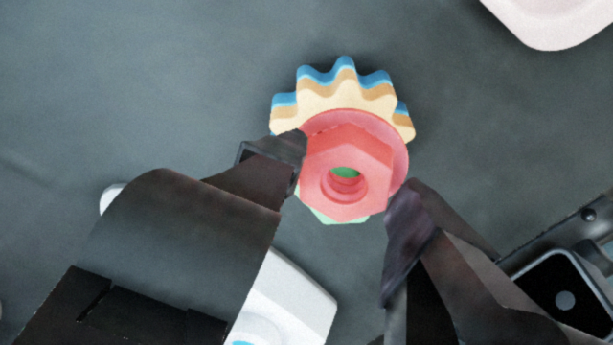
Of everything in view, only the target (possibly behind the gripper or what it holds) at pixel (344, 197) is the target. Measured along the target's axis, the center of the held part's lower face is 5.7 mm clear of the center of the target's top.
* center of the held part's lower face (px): (347, 159)
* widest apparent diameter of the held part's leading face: 119 px
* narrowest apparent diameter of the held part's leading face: 97 px
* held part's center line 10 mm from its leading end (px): (344, 180)
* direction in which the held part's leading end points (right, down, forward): [0.15, -0.59, 0.79]
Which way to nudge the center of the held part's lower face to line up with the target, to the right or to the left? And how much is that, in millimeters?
left, 2.5 mm
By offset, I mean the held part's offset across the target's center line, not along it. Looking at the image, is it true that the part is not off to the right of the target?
No
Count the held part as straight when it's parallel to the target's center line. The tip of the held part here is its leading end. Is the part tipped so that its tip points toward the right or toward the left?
Its tip points toward the right.
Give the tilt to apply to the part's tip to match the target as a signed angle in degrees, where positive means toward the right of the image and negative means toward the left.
-9°
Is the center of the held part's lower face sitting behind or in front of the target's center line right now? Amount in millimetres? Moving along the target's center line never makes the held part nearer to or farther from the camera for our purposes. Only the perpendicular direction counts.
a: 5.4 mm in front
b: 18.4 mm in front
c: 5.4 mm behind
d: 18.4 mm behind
b
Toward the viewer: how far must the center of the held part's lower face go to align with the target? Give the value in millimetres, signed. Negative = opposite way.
-18.4
